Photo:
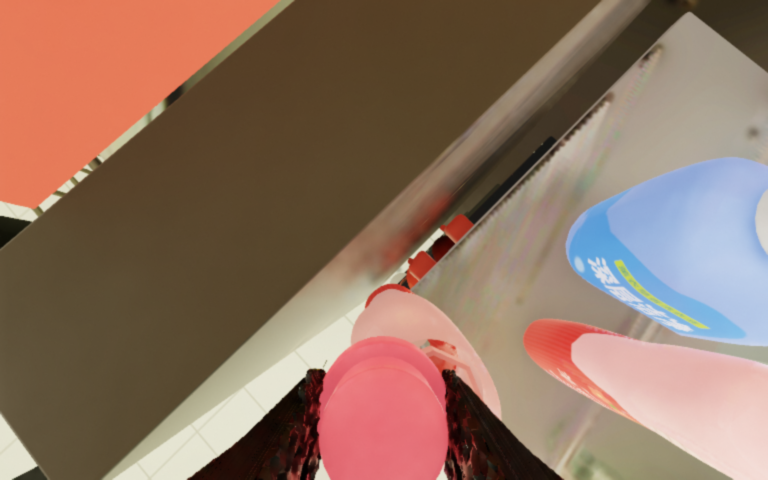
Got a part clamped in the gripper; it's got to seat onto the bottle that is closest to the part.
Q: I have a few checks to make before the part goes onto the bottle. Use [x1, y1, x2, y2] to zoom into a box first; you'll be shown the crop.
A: [260, 160, 580, 480]
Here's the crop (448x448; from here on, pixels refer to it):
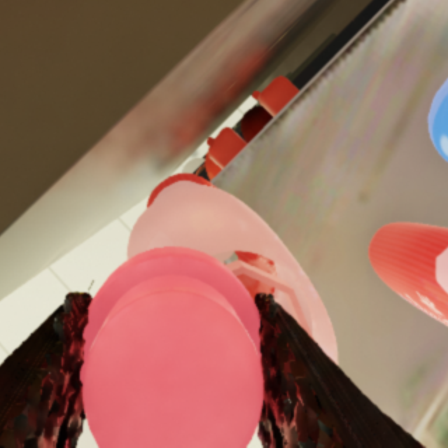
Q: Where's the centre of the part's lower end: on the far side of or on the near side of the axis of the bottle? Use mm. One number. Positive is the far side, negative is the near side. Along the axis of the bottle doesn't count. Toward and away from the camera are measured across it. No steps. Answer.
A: -4
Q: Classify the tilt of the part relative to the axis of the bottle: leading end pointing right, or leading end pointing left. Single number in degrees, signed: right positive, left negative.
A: -1
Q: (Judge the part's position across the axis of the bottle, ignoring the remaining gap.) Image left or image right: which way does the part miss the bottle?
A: Image left
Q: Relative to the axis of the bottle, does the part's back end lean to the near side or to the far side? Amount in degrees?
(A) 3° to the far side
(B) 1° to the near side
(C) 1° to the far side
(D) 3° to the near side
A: D
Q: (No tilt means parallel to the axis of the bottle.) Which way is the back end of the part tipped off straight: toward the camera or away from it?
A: The back end is tipped toward the camera.
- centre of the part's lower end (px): (172, 336)
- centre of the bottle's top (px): (243, 340)
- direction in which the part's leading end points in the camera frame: [-0.01, 0.20, 0.98]
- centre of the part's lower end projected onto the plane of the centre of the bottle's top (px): (172, 332)
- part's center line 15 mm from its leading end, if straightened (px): (171, 366)
